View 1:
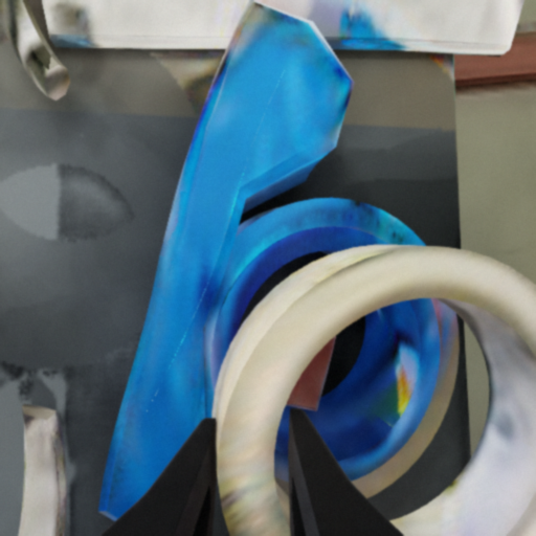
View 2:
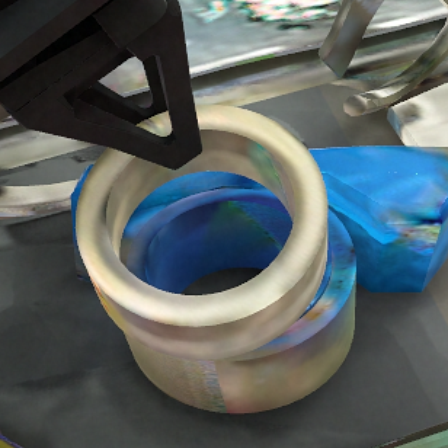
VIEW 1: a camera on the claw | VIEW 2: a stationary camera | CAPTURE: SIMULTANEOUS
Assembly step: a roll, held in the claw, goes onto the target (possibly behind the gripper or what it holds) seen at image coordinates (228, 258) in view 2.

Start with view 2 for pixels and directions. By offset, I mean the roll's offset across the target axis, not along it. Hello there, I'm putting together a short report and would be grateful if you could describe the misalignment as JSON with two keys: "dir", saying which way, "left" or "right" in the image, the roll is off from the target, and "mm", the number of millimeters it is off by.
{"dir": "left", "mm": 8.8}

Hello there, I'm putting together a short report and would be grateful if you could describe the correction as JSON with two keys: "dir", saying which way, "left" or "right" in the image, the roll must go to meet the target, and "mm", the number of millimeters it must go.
{"dir": "right", "mm": 8.8}

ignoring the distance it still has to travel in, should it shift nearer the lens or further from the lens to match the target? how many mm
further from the lens, 11.1 mm

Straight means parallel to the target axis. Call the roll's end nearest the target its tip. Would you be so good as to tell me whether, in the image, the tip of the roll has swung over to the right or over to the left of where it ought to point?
It has swung 4° over to the right.

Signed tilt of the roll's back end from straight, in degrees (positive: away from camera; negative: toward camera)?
-6°

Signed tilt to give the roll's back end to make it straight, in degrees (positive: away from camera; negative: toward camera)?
+6°
